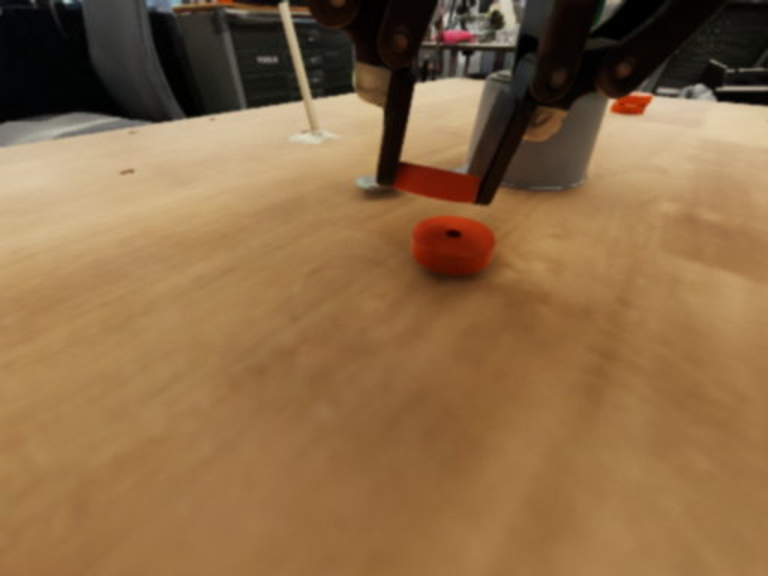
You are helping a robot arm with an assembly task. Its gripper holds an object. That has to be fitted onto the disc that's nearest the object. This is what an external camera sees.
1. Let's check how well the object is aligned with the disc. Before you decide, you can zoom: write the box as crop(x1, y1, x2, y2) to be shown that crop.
crop(300, 90, 530, 320)
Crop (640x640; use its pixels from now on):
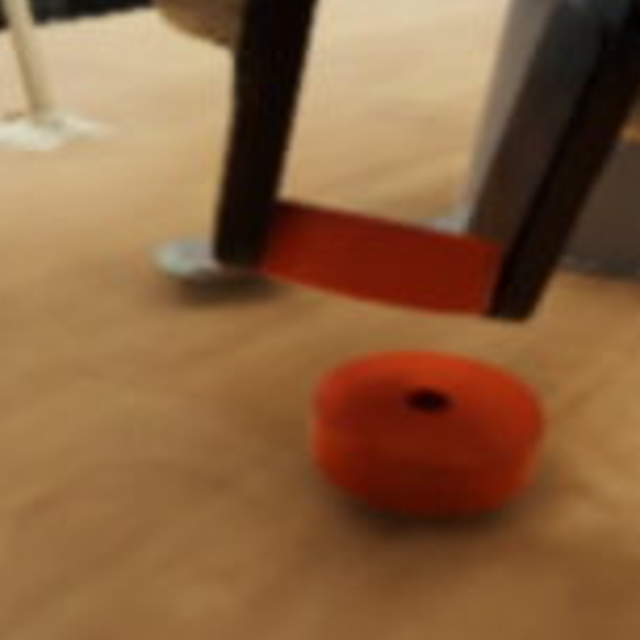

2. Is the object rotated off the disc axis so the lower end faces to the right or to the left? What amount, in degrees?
7 degrees left

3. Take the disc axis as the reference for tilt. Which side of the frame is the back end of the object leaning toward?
Right

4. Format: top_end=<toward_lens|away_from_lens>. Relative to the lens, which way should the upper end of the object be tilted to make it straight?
top_end=toward_lens

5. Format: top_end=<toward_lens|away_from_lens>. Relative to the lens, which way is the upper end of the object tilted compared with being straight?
top_end=away_from_lens

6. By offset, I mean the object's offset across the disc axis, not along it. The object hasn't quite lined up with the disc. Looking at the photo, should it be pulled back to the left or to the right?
It should be pulled back to the right.

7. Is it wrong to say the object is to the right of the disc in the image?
Yes
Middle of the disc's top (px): [427, 400]
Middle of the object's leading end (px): [363, 291]
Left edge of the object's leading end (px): [244, 266]
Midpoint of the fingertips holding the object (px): [363, 271]
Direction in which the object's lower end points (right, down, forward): [-0.18, 0.91, 0.37]
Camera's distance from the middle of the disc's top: 14.4 cm
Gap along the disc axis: 0.0175 m
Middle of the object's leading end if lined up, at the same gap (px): [444, 294]
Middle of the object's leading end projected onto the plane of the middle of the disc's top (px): [352, 396]
